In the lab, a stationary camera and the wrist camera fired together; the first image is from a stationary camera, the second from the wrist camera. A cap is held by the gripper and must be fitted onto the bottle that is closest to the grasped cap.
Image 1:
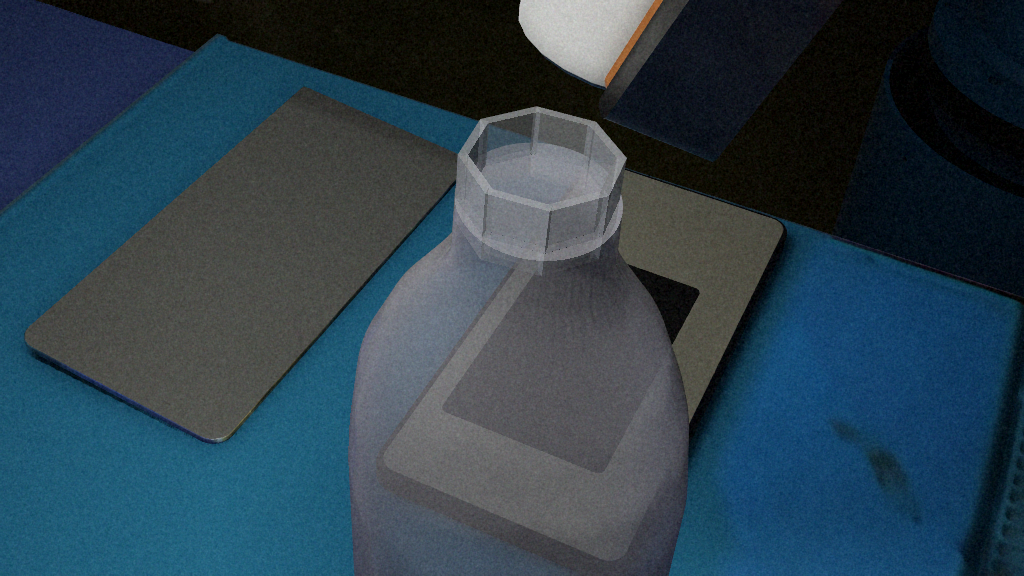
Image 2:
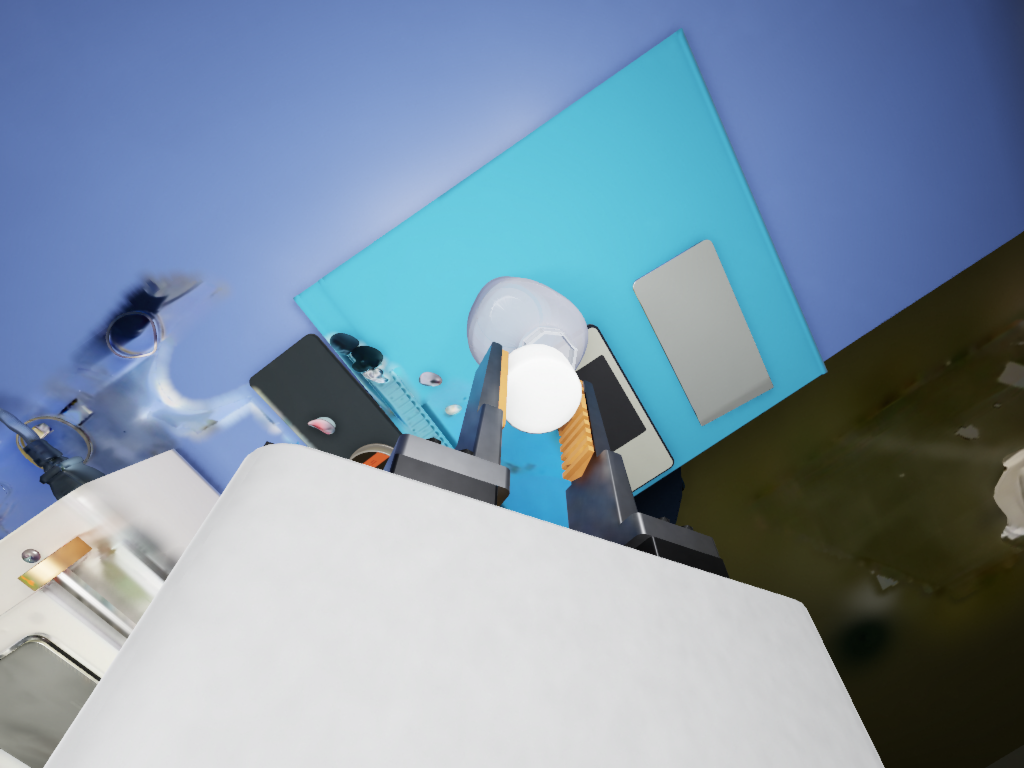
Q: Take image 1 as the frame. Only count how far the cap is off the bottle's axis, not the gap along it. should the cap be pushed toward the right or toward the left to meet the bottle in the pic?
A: toward the left

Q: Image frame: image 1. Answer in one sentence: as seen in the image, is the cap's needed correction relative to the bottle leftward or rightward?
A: Its needed correction is leftward.

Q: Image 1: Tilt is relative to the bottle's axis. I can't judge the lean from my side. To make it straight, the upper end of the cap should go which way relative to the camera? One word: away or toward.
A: toward

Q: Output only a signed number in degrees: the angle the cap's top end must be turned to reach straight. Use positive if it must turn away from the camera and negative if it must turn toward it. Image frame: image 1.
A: -5

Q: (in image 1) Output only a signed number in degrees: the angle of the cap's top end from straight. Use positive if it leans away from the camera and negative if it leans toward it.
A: 5

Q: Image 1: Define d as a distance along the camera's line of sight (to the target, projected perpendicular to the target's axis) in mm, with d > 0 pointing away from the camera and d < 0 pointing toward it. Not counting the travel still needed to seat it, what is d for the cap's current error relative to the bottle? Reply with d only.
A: -7

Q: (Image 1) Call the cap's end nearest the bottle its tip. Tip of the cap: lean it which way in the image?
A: Right

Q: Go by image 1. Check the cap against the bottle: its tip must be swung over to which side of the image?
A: Right
